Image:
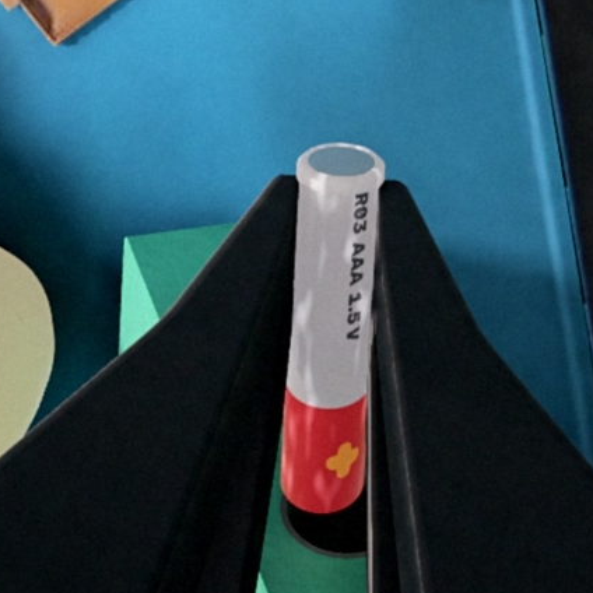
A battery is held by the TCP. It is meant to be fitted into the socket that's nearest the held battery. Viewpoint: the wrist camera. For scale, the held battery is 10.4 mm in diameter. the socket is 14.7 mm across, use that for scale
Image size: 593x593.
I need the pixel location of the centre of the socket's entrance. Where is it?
(345,505)
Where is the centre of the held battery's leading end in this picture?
(321,489)
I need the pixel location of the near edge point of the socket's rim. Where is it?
(342,553)
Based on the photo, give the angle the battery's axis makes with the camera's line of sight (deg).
47°
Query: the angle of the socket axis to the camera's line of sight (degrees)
52°
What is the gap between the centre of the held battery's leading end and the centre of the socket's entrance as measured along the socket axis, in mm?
2.1 mm
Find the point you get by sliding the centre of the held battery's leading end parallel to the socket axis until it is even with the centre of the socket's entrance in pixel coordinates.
(320,505)
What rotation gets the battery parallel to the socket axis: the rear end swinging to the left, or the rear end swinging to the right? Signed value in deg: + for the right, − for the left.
0
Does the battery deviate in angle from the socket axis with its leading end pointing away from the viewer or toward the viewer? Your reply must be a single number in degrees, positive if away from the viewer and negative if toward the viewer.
+5
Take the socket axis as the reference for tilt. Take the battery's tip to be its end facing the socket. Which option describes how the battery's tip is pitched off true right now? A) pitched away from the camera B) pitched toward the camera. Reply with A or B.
A
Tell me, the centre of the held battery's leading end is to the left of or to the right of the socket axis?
Left
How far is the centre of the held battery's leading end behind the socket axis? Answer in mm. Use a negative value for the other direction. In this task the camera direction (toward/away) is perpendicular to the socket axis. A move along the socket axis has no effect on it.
-0.1
